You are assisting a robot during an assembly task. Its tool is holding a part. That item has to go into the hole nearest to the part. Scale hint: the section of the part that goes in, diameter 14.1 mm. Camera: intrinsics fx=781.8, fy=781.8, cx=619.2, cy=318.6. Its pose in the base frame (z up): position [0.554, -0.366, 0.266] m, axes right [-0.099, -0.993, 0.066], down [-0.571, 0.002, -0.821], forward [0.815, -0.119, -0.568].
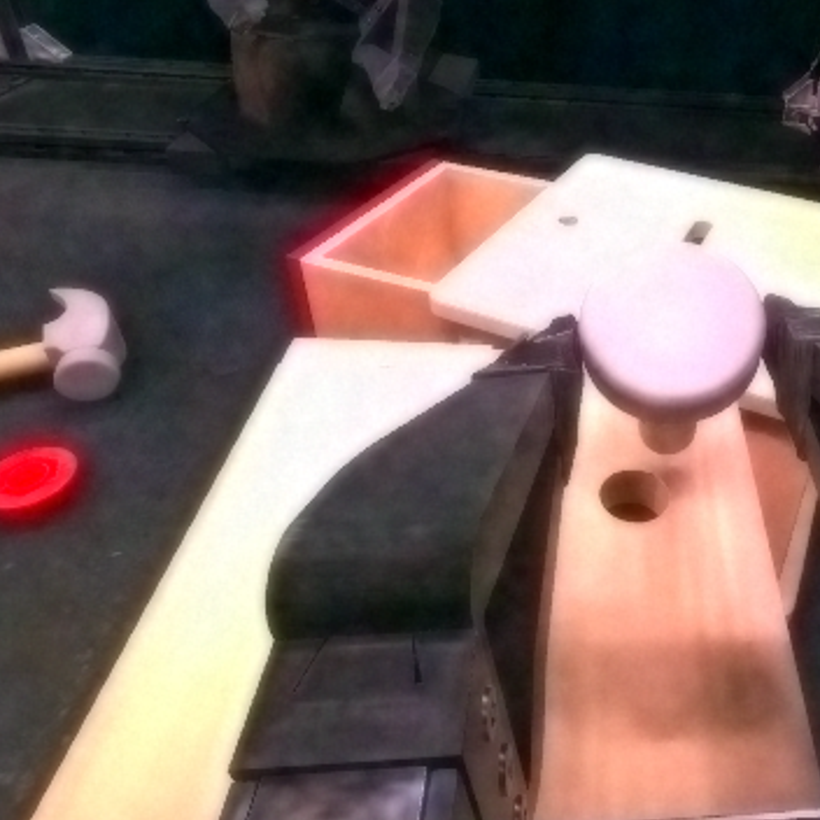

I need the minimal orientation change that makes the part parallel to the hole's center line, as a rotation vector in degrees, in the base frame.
[8, 26, 0]

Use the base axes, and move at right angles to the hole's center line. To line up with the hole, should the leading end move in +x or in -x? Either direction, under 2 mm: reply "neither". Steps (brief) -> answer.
Move right ≈ -5.7 mm, along [-0.22, -0.98, 0.00]
Move away from the camera ≈ -12.7 mm, along [0.98, -0.22, 0.00]
x: -5.7 × -0.22 + -12.7 × 0.98 = -11.2 mm
Answer: -x

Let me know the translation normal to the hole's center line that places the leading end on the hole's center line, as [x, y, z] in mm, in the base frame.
[-11.2, 8.3, 0.0]

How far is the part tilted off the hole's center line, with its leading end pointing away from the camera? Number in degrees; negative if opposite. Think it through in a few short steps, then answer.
If it were straight, the part would be seen about 48° from end-on
It's seen about 21° from end-on
Its back end leans 48 - 21 = 27° toward the camera, so its leading end points away from the camera
Answer: 27

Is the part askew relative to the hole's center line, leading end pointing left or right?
right

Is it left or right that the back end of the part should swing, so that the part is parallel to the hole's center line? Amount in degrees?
right, 2 degrees

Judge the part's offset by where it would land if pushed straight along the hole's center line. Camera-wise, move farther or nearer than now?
Nearer

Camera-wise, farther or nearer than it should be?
Farther

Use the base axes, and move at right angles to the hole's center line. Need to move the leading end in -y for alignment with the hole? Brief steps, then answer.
Move right ≈ -5.7 mm, along [-0.22, -0.98, 0.00]
Move away from the camera ≈ -12.7 mm, along [0.98, -0.22, 0.00]
y: -5.7 × -0.98 + -12.7 × -0.22 = 8.4 mm
Answer: no

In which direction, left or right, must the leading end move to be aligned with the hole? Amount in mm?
left, 5.7 mm

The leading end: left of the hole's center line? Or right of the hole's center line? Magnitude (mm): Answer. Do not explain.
right, 5.7 mm
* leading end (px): (666, 428)
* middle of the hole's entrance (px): (634, 495)
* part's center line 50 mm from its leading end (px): (671, 330)
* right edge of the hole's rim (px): (669, 500)
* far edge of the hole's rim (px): (638, 470)
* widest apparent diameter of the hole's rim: 69 px
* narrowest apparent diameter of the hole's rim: 52 px
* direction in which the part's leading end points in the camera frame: [0.04, 0.48, 0.88]
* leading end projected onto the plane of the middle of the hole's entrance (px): (662, 460)
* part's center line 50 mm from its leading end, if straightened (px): (691, 245)
